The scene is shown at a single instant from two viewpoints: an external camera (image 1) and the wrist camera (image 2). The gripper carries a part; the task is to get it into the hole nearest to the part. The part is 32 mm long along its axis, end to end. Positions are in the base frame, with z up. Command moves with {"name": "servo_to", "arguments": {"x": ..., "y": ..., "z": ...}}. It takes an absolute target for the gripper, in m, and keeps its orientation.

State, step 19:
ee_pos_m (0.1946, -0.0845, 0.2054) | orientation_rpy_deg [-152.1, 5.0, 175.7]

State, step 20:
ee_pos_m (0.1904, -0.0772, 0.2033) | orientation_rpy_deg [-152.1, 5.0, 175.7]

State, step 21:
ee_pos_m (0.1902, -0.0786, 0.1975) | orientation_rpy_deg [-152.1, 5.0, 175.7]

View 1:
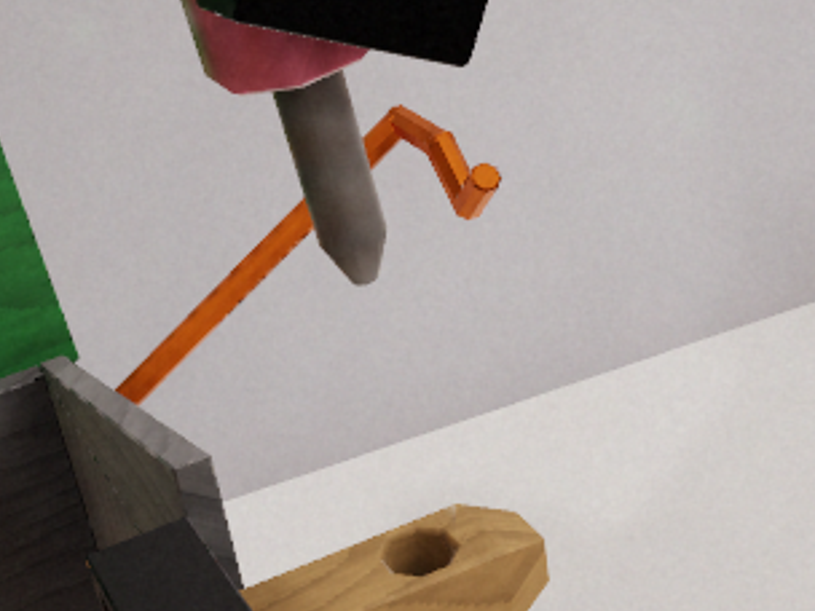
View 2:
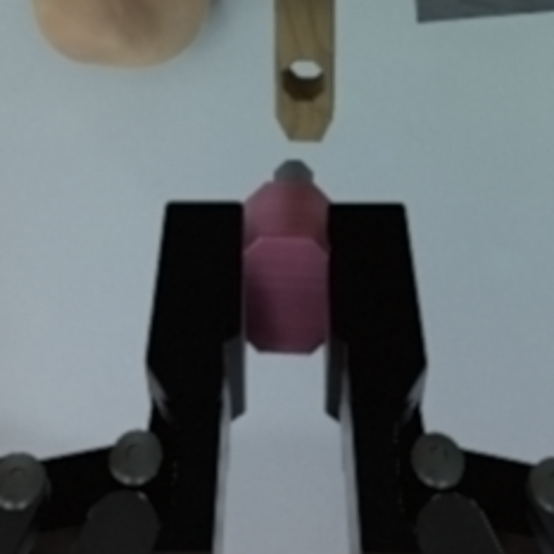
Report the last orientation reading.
[-152.1, 5.0, 175.7]
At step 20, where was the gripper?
(0.1904, -0.0772, 0.2033)
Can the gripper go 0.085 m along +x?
{"name": "servo_to", "arguments": {"x": 0.2752, "y": -0.0786, "z": 0.1975}}
